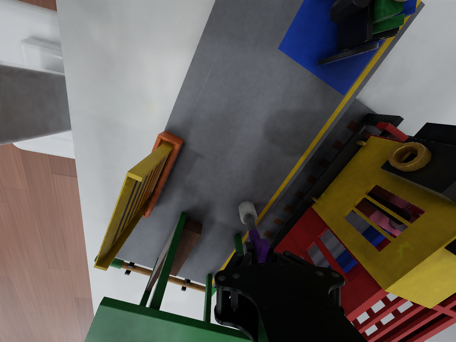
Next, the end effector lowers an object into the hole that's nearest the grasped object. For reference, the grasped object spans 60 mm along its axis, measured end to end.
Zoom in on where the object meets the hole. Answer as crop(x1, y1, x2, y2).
crop(200, 160, 300, 260)
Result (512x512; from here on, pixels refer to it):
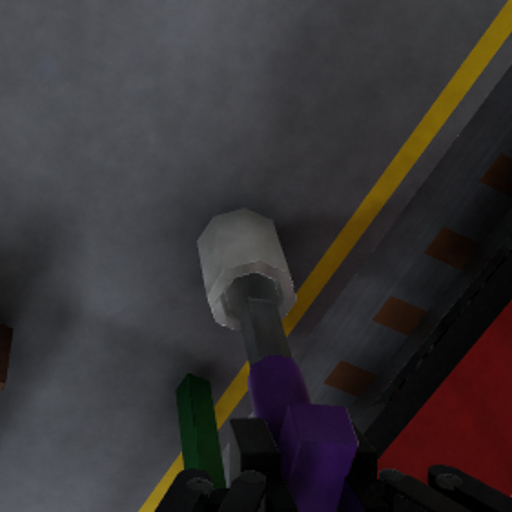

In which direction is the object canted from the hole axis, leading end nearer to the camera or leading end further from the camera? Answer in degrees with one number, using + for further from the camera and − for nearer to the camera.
-0.5

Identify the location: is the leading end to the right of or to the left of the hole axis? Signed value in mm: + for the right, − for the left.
0.5

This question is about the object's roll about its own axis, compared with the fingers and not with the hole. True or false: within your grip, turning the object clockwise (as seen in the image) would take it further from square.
True

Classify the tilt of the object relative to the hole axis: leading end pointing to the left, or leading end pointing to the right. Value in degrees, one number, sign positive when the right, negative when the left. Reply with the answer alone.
-0.1

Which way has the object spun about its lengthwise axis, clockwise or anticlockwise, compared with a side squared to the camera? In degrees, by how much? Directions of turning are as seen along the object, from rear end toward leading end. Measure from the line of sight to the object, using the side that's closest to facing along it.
Clockwise, 23.1 deg

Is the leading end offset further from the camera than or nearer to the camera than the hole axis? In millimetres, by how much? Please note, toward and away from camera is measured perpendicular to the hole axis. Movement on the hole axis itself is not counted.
Further, 2.6 mm

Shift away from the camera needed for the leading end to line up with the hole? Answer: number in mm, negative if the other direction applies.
-2.6

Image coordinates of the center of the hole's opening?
[252, 298]

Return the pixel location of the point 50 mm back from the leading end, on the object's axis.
[297, 468]

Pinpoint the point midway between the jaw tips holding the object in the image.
[288, 461]

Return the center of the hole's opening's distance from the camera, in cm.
23.2 cm

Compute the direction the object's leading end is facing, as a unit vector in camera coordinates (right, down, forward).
[-0.05, -0.39, 0.92]

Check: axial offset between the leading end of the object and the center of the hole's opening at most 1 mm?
Yes

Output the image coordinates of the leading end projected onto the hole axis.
[252, 299]

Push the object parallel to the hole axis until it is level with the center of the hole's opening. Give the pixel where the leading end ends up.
[256, 305]
